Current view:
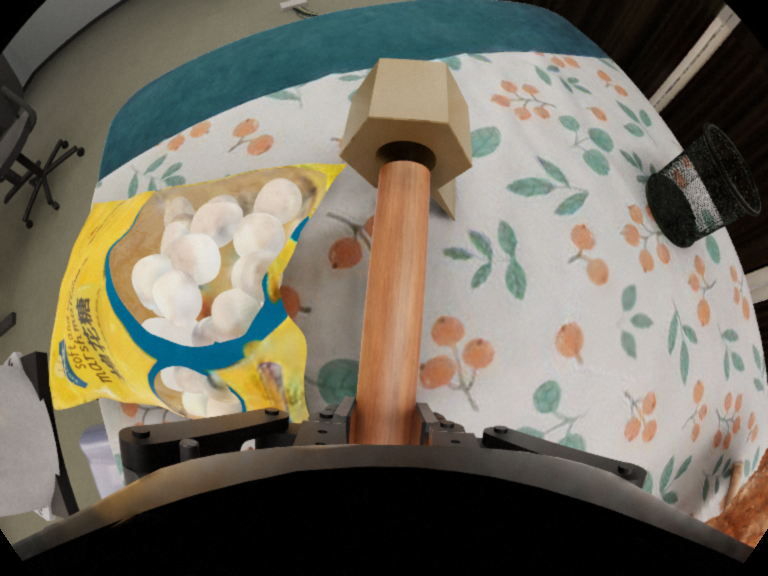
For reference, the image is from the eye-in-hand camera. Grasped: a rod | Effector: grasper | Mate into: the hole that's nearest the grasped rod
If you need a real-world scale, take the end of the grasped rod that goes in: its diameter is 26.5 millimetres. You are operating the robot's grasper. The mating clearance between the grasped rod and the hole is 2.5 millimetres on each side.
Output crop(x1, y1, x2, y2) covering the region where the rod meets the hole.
crop(290, 120, 520, 350)
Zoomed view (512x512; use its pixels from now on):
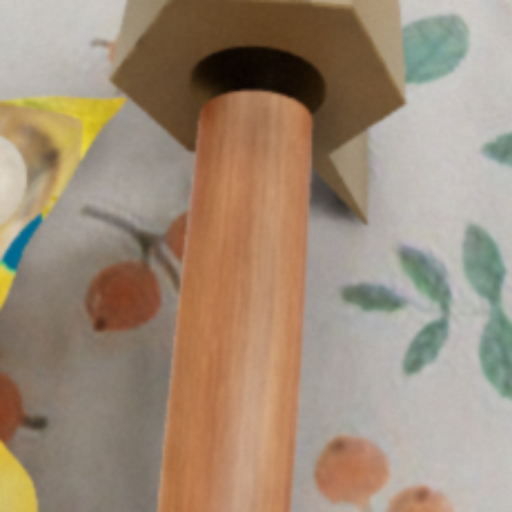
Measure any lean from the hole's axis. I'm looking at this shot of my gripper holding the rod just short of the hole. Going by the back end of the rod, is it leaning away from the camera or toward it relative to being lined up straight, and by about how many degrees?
Away from the camera, 6°
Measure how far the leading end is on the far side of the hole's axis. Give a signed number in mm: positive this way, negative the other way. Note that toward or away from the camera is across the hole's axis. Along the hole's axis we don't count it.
5.4
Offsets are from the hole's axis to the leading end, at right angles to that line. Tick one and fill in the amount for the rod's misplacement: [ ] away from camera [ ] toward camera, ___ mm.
Away from camera, 5.4 mm
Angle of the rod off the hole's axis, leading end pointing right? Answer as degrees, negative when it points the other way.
-1
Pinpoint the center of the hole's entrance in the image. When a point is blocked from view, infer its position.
(257,89)
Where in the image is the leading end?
(256,118)
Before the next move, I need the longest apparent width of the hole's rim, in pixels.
138 px
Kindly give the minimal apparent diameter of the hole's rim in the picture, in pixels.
81 px
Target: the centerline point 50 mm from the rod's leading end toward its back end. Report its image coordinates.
(241,327)
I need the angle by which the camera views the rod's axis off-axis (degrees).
61 deg
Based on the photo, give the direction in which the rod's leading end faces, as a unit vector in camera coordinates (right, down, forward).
[0.08, -0.99, 0.13]
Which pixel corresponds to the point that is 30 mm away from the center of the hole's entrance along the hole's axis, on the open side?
(248,202)
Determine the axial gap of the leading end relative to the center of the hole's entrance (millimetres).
4.3 mm
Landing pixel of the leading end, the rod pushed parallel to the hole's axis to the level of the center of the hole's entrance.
(257,103)
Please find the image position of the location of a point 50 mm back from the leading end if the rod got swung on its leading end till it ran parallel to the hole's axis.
(239,319)
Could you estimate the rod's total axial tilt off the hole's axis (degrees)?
6 deg
